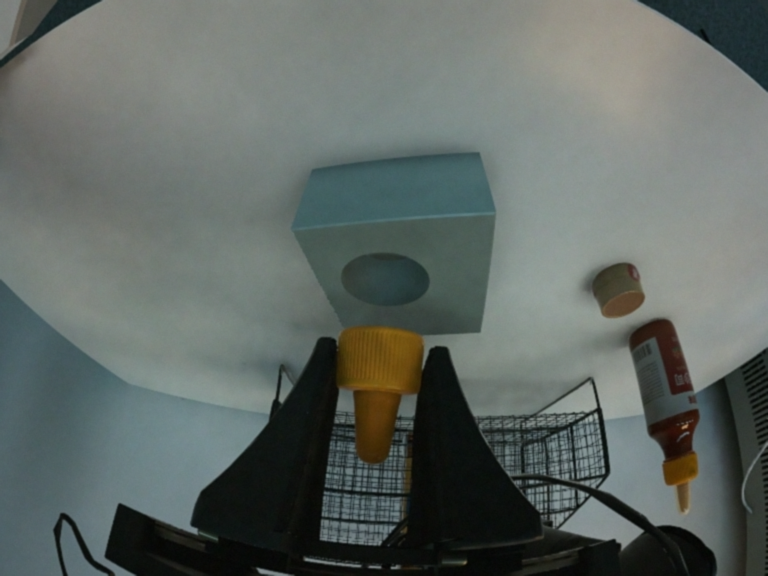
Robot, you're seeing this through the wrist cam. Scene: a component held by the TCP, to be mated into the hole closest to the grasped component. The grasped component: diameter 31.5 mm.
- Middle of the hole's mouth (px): [385, 282]
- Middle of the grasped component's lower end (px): [381, 337]
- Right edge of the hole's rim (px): [429, 285]
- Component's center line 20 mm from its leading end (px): [377, 391]
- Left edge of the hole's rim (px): [340, 279]
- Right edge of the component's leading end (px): [424, 340]
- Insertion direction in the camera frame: [0.06, -0.81, 0.58]
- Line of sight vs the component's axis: 77°
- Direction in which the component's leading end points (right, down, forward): [0.07, -0.92, 0.37]
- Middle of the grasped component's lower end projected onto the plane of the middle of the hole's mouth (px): [386, 277]
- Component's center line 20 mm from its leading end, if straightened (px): [378, 389]

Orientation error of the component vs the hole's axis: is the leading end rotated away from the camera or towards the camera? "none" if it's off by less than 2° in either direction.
Towards

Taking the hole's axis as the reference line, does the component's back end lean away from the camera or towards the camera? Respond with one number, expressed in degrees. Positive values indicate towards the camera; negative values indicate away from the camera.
-13

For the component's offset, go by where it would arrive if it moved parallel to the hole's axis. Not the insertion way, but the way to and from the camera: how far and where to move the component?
3.5 mm farther from the camera

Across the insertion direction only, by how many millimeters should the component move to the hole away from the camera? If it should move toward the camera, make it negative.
+3.5 mm

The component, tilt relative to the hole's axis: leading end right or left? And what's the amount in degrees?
0°
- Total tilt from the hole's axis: 13°
